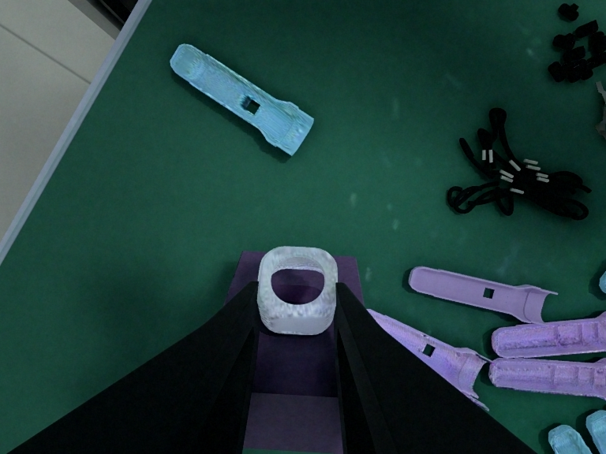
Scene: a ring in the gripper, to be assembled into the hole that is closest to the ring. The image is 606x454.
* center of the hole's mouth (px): [292, 308]
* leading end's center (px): [297, 298]
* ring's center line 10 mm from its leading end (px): [297, 286]
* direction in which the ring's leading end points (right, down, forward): [-0.02, 0.59, 0.81]
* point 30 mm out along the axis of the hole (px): [294, 244]
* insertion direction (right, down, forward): [-0.04, 0.87, 0.49]
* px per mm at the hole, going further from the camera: 1.8
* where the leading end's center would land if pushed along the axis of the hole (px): [296, 321]
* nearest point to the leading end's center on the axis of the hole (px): [292, 286]
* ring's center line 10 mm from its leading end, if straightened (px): [298, 276]
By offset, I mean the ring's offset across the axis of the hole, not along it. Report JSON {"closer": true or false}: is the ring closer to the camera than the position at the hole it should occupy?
{"closer": true}
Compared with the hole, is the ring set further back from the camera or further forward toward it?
Further forward
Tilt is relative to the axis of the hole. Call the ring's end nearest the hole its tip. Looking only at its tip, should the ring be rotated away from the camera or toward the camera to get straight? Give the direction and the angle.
Toward the camera, 24°
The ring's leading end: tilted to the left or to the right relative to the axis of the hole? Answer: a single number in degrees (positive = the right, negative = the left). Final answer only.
1
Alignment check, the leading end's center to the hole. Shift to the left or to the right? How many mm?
2.0 mm left
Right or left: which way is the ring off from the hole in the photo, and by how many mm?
Right, 2.0 mm
